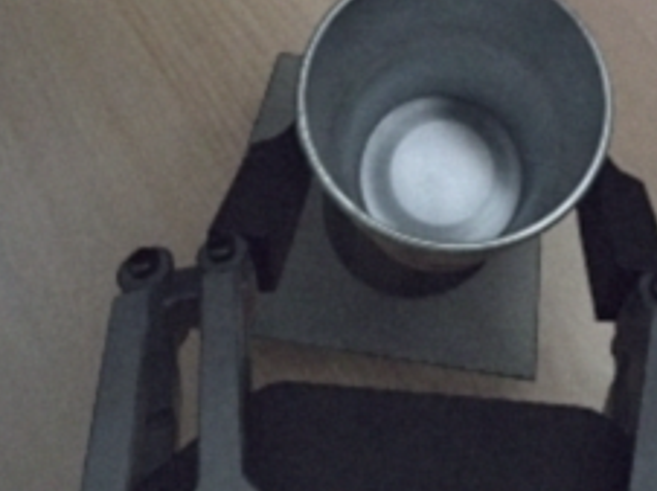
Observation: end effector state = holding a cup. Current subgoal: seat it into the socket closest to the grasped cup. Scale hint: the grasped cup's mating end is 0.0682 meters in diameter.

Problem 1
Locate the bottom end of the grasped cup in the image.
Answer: (441, 172)
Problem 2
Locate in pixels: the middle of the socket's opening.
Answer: (416, 194)
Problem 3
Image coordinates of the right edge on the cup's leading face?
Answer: (531, 173)
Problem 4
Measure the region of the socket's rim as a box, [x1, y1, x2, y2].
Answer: [322, 107, 507, 297]
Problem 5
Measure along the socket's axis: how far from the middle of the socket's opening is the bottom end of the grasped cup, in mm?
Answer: Hard to tell from nearly end-on: probably 2 to 25 mm. A side view would help.
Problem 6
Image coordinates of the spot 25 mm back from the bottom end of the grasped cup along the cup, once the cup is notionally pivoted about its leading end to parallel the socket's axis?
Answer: (445, 152)
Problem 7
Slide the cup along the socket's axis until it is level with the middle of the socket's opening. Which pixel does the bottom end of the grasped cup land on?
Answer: (440, 181)
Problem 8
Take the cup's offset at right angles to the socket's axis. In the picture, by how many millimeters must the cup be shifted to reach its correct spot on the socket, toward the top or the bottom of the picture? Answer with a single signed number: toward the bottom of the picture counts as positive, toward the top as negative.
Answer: +5 mm
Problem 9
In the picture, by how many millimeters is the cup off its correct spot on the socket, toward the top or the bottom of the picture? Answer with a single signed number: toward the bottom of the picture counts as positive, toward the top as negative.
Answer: -5 mm
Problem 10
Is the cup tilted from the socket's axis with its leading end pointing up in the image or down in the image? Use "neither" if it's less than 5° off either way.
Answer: neither
